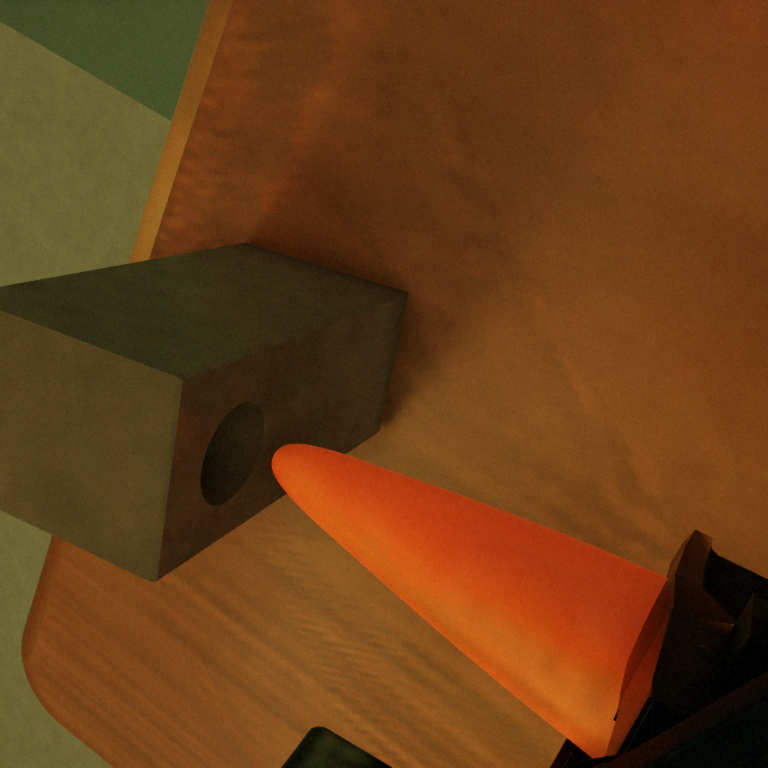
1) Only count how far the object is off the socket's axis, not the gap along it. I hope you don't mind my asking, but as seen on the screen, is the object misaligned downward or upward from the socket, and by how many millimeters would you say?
Upward, 2.4 mm

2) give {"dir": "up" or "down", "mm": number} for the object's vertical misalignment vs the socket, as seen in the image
{"dir": "up", "mm": 2.4}

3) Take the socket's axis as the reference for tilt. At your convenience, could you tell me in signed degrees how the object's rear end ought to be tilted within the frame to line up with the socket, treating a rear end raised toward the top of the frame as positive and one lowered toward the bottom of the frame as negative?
+8°

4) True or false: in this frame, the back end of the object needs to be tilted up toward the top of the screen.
True

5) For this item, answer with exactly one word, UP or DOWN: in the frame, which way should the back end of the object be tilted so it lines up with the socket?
UP
